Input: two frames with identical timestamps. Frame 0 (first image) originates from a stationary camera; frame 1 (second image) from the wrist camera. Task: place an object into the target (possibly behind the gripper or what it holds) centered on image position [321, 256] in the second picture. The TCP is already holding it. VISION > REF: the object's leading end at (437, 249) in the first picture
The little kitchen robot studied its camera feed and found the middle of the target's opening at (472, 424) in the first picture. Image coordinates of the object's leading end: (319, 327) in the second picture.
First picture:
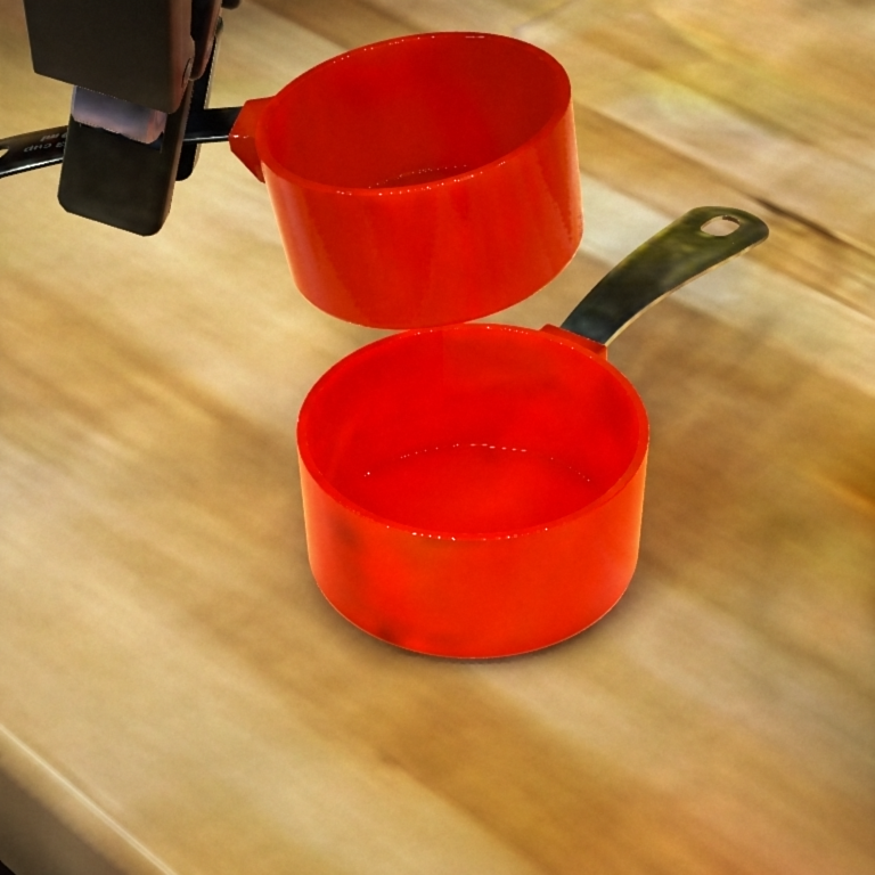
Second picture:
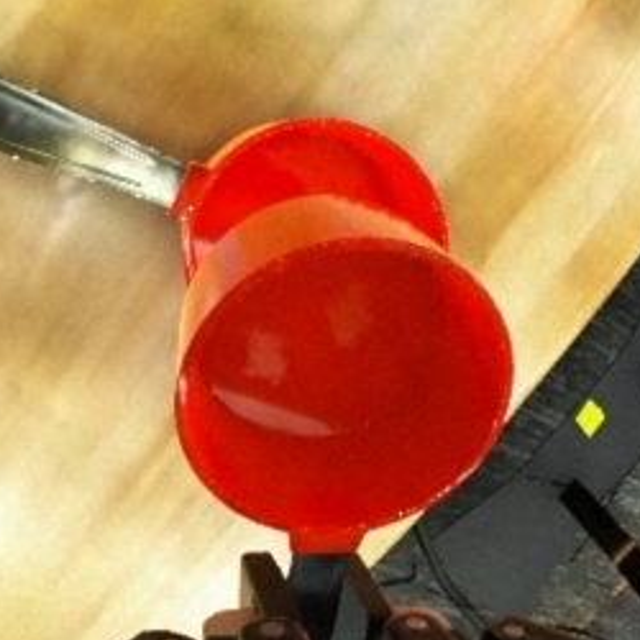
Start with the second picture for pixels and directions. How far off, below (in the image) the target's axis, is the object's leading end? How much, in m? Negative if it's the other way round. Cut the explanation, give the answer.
+0.009
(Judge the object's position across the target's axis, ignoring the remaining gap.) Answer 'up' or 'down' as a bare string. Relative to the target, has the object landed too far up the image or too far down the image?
down
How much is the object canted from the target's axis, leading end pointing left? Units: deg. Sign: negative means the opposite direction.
0
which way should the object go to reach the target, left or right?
right
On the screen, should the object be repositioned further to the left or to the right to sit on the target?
It should be repositioned further to the right.
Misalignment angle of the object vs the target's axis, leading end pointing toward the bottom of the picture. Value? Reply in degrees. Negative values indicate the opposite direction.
-9
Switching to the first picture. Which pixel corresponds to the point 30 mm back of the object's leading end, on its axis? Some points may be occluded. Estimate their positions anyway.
(412, 119)
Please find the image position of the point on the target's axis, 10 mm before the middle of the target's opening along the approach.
(472, 386)
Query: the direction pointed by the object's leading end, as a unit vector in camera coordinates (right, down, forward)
[0.16, 0.80, 0.58]
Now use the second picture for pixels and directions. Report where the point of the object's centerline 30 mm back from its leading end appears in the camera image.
(350, 400)
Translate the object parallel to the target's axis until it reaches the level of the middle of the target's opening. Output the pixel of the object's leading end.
(289, 286)
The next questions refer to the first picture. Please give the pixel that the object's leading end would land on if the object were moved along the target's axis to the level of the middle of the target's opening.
(439, 397)
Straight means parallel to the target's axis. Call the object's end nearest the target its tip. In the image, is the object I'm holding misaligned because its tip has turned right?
Yes
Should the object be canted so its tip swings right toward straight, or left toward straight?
Left
